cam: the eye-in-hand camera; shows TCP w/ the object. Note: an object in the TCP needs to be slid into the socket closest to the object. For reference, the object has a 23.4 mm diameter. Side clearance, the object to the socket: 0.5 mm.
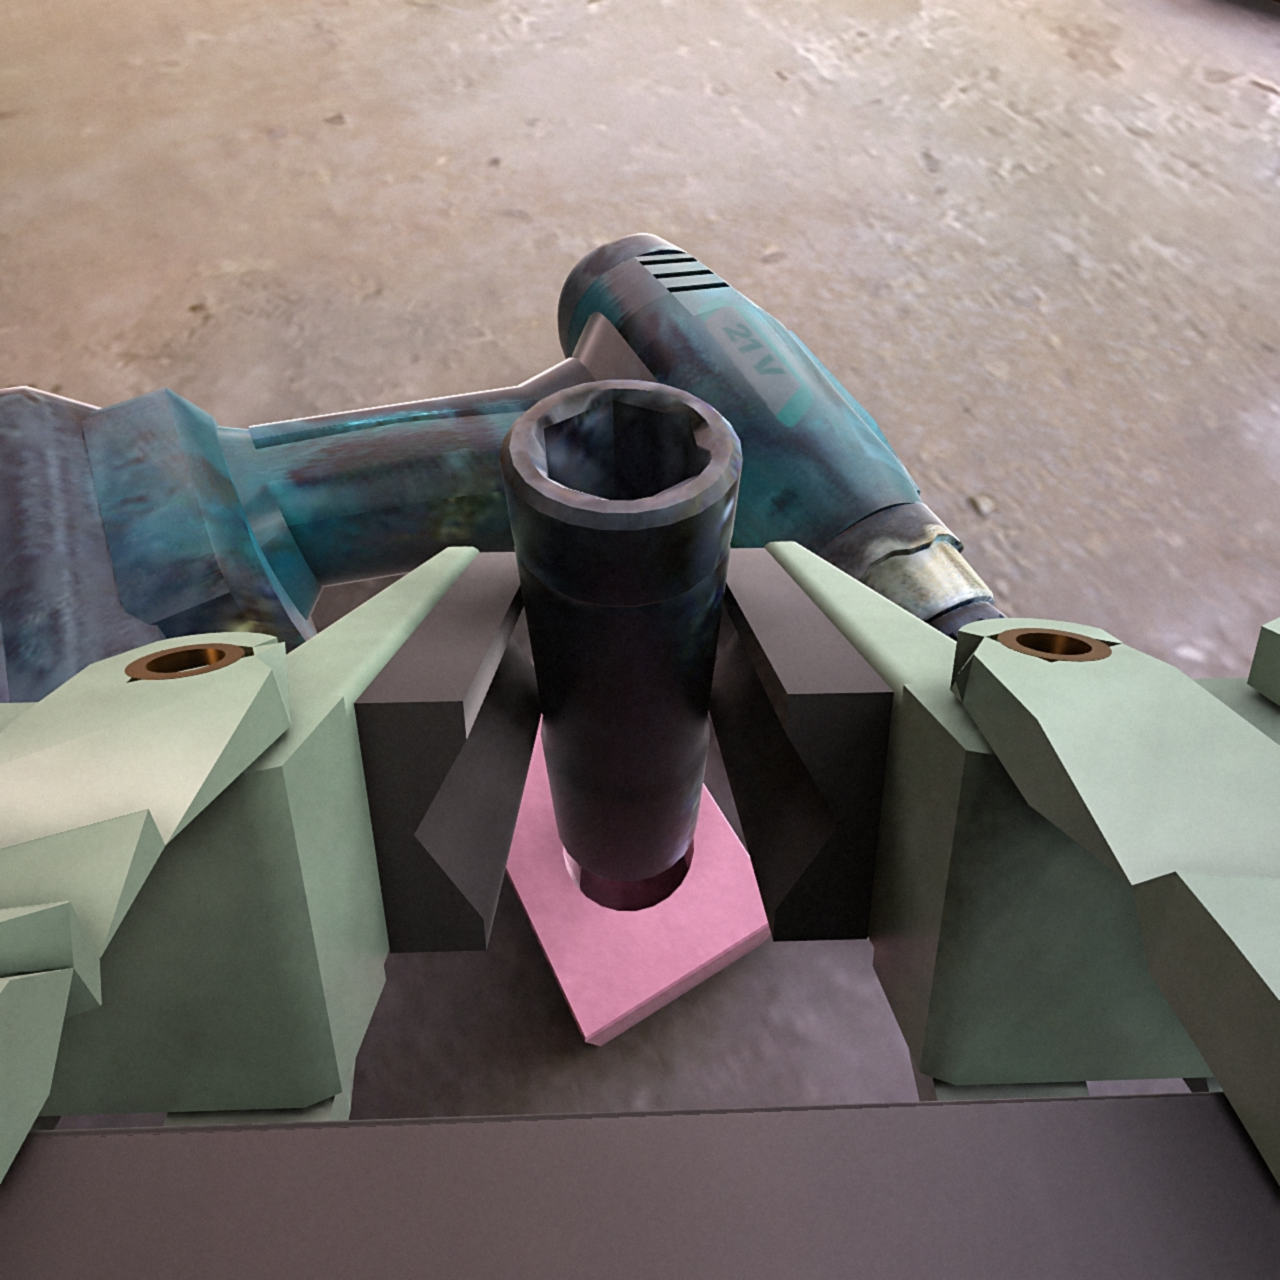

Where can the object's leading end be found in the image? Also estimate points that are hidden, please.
[626, 816]

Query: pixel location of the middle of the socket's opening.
[628, 842]

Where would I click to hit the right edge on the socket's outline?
[694, 842]

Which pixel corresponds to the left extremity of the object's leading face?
[556, 816]

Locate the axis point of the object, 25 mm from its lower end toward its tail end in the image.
[625, 736]

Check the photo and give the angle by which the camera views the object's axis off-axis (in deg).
26

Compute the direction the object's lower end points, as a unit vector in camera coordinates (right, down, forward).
[-0.01, 0.64, 0.77]

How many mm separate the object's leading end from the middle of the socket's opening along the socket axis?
Hard to tell when looking along the axis: probably 12 to 27 mm. A look from the side would settle it.

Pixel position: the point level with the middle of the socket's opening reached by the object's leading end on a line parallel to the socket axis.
[630, 842]

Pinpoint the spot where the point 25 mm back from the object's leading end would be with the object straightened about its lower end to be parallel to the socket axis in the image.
[618, 765]

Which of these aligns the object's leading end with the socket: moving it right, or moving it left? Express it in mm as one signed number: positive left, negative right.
0.4

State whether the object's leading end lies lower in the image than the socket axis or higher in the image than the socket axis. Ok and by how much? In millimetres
0.1 mm higher

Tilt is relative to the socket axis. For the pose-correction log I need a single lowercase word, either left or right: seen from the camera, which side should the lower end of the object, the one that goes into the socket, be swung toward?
right

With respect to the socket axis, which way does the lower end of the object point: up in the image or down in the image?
Down
